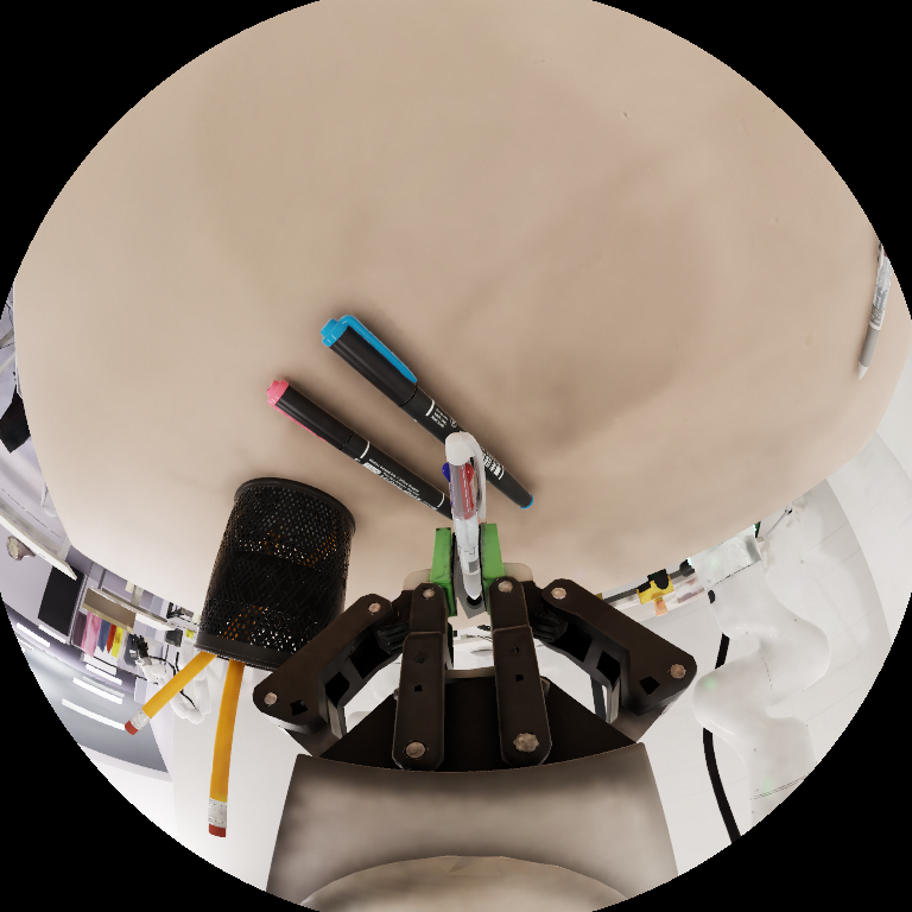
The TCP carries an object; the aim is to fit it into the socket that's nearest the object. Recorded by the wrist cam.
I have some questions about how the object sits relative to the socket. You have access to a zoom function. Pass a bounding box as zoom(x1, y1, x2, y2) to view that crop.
zoom(400, 570, 520, 690)
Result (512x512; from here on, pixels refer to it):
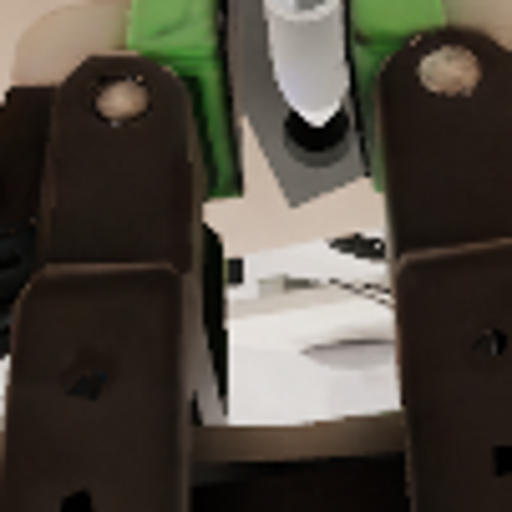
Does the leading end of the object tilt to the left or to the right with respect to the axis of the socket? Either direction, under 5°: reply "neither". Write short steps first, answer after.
Leading end at (318, 116)
30 mm back along its center line: (310, 44)
If it were straight, that would be at (320, 141)
The difference has a component of 10.5 px to the left
At about 7.3 px/mm, that's 10.5 / 7.3 = 1.4 mm
Its rear end leans asin(1.4 / 30) = 3° that way, so its leading end points to the right
Answer: neither
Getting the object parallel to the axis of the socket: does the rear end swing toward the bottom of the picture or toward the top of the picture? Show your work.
Leading end at (318, 116)
30 mm back along its center line: (310, 44)
If it were straight, that would be at (320, 141)
The difference has a component of 94.4 px toward the top of the picture
At about 7.06 px/mm, that's 94.4 / 7.06 = 13.4 mm
Its rear end leans asin(13.4 / 30) = 27° that way, so its leading end points toward the bottom of the picture
Answer: Down
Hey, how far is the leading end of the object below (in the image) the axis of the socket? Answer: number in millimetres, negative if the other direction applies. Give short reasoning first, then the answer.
Leading end at (318, 116), socket at (318, 133)
Gap along the axis ≈ 2.3 mm
Pushed straight in, it lands at (318, 114)
Its miss has a component of 19.4 px toward the top of the picture
Scale that way ≈ 6.08 px/mm
Offset = 19.4 / 6.08 = 3.2 mm
Answer: -3.2
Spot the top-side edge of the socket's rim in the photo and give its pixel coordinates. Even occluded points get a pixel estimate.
(318, 99)
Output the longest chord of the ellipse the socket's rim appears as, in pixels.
72 px
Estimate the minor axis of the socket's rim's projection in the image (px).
68 px
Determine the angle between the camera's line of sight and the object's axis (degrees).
20°
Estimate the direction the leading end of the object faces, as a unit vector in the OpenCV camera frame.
[0.09, 0.70, 0.71]
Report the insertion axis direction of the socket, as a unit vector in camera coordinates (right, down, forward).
[0.05, 0.31, 0.95]
